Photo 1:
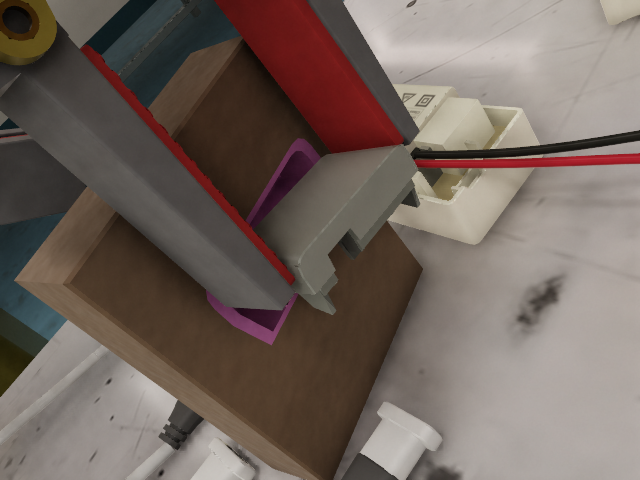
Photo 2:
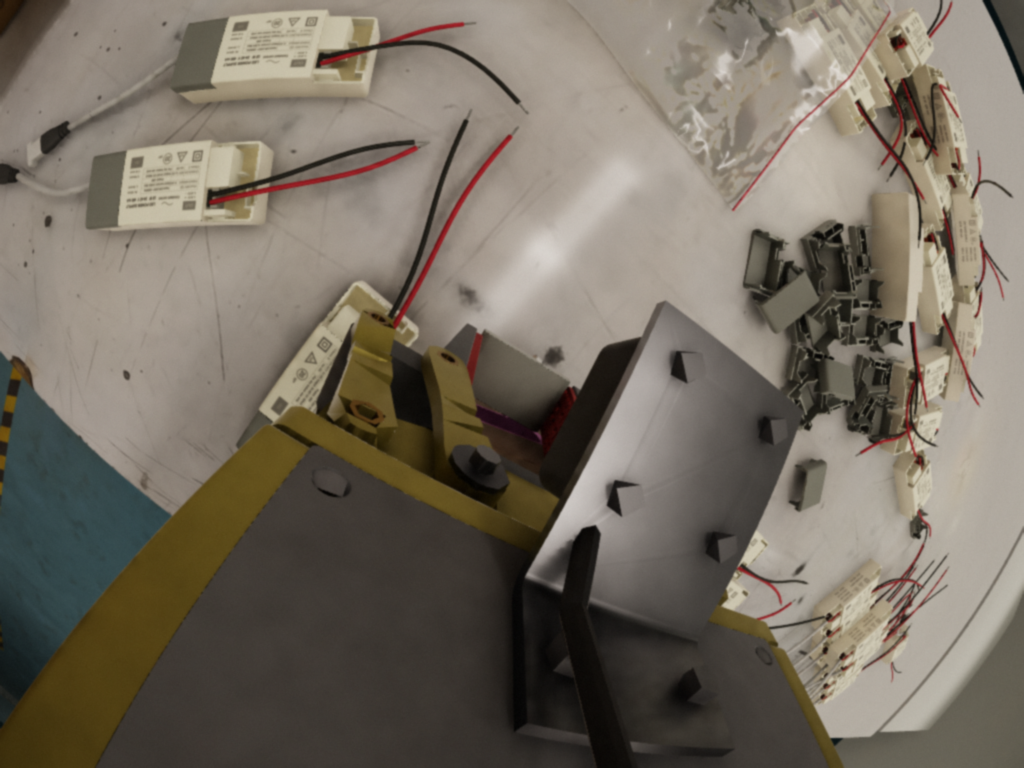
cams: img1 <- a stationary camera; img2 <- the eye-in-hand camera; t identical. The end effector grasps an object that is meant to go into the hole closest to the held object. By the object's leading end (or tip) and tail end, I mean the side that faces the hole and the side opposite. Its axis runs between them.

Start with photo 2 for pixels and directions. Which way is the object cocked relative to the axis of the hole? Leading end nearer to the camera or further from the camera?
further
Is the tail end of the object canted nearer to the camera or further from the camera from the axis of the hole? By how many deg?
nearer, 3 degrees
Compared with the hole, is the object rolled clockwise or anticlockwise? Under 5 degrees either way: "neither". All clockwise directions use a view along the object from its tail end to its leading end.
clockwise
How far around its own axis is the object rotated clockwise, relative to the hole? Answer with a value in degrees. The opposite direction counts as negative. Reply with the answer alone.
10
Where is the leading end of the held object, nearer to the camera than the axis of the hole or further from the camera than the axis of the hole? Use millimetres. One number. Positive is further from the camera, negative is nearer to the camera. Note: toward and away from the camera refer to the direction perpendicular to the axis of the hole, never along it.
-2.9
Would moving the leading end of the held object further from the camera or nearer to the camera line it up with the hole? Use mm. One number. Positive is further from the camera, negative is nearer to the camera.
2.9
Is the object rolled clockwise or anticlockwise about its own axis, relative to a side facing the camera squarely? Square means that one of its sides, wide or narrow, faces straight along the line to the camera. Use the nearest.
anticlockwise
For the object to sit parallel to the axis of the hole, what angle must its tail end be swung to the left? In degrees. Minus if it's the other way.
6
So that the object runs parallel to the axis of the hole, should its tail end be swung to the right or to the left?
left
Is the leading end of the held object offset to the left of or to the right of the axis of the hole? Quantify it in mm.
left, 0.3 mm
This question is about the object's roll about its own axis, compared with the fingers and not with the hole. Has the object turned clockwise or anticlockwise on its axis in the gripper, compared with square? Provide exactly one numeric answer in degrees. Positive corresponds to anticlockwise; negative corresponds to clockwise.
-3
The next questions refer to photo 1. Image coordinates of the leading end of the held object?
(298, 228)
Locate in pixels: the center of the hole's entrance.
(283, 239)
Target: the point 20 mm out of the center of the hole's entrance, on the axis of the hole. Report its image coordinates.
(345, 238)
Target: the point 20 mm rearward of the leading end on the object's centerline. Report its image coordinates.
(356, 228)
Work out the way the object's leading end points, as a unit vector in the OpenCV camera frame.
[-0.64, -0.01, 0.77]
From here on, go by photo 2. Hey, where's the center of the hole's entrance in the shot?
(490, 417)
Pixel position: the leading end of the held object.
(496, 404)
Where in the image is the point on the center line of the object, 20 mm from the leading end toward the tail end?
(521, 363)
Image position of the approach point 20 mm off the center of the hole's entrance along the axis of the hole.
(510, 374)
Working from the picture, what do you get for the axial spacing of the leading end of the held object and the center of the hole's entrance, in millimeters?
6.7 mm
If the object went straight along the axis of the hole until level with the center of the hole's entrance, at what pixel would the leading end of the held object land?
(489, 418)
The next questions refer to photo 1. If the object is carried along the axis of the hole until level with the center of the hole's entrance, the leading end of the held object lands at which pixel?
(279, 229)
